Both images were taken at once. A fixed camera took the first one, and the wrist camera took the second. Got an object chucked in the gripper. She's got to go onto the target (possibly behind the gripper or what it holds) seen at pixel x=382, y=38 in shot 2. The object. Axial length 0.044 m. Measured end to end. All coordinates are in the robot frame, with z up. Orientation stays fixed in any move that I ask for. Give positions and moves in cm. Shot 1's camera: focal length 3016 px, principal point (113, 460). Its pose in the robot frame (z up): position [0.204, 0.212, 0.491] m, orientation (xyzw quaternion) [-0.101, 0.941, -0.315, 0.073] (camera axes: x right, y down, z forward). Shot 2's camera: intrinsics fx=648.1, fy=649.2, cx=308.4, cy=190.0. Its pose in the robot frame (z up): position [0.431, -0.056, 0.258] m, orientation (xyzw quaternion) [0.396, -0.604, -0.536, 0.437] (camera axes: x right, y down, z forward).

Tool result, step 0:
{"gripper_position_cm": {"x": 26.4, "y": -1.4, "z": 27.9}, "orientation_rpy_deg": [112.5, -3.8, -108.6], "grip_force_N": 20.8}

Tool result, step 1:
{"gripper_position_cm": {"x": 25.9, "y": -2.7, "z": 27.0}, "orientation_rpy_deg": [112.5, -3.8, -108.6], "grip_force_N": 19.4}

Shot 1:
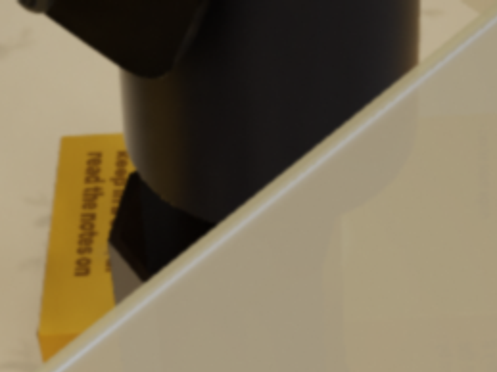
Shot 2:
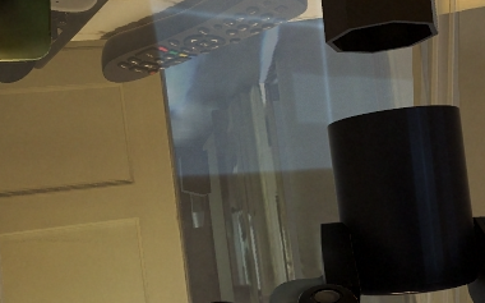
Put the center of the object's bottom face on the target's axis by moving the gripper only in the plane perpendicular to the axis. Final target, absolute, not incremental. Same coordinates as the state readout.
{"x": 26.6, "y": -2.8, "z": 27.0}

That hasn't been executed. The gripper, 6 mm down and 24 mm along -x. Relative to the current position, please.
{"x": -2.4, "y": 0.0, "z": -0.6}

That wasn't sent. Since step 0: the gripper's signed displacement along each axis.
{"x": -0.5, "y": -1.3, "z": -0.9}
